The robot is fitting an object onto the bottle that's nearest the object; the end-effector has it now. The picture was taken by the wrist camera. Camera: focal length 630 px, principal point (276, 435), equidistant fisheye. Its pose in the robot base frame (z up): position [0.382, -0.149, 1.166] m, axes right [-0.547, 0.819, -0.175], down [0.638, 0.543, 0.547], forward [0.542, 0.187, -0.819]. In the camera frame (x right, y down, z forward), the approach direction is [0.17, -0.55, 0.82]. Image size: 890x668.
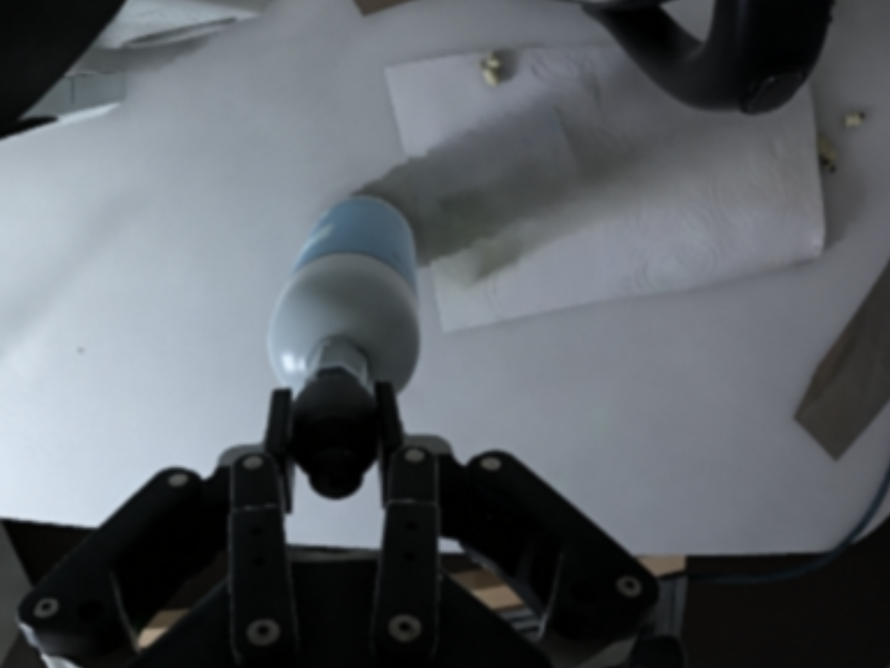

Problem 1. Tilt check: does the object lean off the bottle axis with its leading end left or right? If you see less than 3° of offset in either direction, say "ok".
Left
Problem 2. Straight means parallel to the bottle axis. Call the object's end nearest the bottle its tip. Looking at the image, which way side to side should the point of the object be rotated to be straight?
Right
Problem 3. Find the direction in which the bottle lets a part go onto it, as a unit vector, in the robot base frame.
[0.00, 0.00, -1.00]
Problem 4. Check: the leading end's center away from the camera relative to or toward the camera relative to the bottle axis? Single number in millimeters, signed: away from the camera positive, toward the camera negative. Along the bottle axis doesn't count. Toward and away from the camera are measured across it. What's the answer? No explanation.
-5
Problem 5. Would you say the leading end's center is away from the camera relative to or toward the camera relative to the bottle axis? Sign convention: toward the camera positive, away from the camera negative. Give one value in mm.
5
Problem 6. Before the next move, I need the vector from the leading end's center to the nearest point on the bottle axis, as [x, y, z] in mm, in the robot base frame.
[5.0, 1.1, 0.0]
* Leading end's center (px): (334, 411)
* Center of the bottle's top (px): (334, 389)
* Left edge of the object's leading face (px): (292, 406)
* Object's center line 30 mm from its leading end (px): (335, 467)
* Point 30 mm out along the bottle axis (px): (325, 435)
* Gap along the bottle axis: 23 mm
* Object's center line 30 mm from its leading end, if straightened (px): (323, 466)
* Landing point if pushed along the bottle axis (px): (340, 378)
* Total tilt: 6.5°
